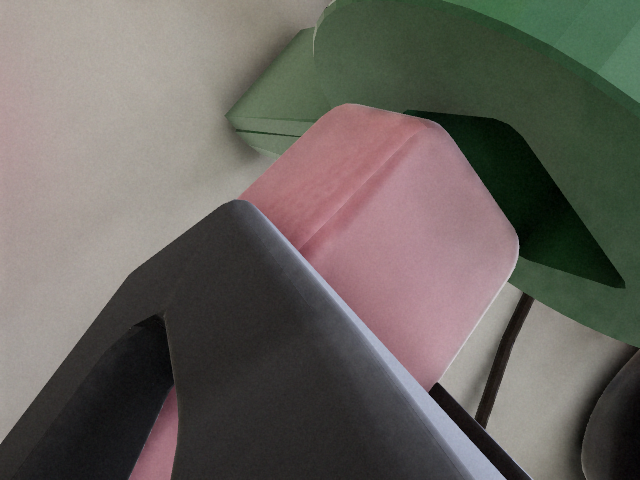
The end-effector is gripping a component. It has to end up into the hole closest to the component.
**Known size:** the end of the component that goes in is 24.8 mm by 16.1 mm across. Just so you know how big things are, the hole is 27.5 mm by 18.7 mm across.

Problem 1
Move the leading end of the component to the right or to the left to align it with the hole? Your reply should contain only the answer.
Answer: right

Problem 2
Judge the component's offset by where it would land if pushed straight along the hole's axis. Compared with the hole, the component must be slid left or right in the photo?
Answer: Right

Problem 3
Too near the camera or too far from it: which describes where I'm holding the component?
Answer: Too near the camera.

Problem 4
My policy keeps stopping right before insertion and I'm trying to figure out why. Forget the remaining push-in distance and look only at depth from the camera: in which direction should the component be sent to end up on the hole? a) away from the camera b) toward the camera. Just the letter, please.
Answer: a

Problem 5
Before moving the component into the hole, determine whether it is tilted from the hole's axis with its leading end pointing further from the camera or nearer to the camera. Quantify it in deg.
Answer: nearer, 1°

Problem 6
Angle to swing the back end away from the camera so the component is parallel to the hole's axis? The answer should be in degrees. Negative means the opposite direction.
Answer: -1

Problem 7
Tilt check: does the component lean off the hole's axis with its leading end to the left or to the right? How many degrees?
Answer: 0°

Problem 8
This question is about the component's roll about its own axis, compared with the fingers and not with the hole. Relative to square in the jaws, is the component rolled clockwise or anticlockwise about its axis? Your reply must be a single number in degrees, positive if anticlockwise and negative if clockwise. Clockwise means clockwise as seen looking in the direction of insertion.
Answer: -5

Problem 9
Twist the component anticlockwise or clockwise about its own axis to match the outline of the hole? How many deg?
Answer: anticlockwise, 5°

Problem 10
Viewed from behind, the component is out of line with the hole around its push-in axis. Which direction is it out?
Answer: Clockwise

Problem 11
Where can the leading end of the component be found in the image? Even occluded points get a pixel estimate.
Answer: [439, 165]

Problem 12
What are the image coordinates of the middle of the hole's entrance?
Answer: [512, 199]

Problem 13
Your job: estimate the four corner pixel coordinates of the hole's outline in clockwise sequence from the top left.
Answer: [395, 108], [510, 119], [633, 293], [514, 255]

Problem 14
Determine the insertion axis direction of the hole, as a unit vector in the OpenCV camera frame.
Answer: [0.63, -0.76, 0.17]

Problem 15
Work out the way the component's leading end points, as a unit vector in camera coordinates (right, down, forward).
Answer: [0.63, -0.76, 0.16]

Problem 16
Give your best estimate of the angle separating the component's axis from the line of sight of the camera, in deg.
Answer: 71°

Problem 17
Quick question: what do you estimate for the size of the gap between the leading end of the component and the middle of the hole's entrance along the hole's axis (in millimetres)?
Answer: 3.7 mm

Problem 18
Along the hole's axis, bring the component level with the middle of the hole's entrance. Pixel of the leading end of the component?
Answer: [460, 139]

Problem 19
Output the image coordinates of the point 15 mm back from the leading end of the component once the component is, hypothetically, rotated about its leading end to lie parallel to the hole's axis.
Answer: [351, 273]

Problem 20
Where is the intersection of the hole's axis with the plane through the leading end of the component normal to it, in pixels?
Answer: [493, 224]
